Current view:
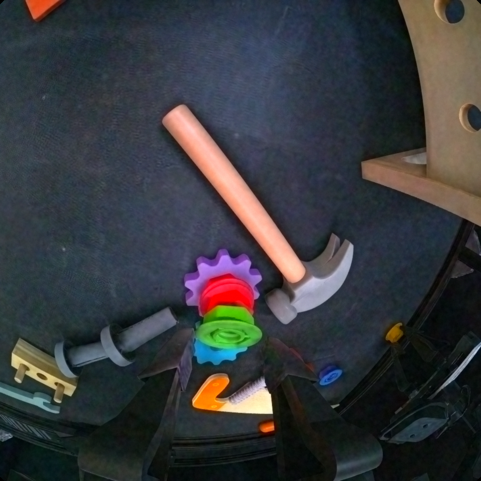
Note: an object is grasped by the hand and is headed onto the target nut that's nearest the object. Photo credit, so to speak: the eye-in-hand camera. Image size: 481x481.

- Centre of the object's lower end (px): (229, 317)
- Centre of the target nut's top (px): (231, 318)
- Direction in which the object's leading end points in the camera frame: [-0.01, -0.67, 0.74]
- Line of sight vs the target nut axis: 46 degrees
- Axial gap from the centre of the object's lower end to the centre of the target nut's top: 6 mm
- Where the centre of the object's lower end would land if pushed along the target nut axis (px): (227, 310)

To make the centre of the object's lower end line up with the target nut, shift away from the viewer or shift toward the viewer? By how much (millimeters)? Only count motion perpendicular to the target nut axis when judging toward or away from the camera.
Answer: Away, 7 mm

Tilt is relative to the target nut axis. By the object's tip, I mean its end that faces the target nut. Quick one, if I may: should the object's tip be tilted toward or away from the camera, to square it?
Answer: Away

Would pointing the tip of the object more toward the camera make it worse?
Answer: Yes

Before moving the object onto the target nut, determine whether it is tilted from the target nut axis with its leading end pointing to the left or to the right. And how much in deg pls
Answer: Right, 16 degrees
